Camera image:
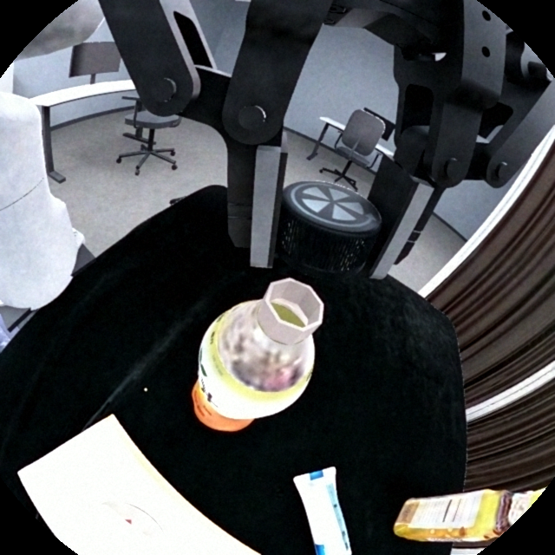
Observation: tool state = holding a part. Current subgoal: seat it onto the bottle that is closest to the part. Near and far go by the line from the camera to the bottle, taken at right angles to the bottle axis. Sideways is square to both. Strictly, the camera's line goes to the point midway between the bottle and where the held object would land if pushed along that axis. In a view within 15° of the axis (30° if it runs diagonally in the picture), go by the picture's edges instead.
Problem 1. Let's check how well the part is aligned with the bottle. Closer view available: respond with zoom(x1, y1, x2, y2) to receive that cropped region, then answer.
zoom(220, 100, 460, 340)
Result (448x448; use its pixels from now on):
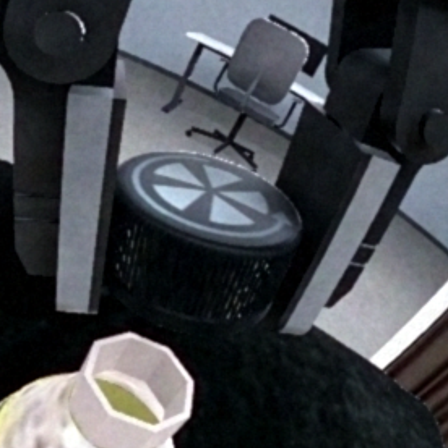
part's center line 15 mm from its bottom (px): (209, 196)
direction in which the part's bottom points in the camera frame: [-0.13, 0.67, 0.73]
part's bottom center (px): (186, 269)

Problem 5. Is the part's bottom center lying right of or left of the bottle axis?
left
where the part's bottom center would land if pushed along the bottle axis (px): (129, 362)

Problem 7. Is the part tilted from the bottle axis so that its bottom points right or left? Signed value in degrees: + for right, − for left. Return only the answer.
11

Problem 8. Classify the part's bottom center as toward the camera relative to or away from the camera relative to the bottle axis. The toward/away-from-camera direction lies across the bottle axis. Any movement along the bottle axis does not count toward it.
away

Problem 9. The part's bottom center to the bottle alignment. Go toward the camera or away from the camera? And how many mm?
toward, 2 mm
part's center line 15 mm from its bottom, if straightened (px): (228, 201)
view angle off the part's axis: 53°
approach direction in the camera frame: [-0.34, 0.64, 0.69]

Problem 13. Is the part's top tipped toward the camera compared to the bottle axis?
yes
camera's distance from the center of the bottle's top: 9.4 cm
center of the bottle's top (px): (141, 378)
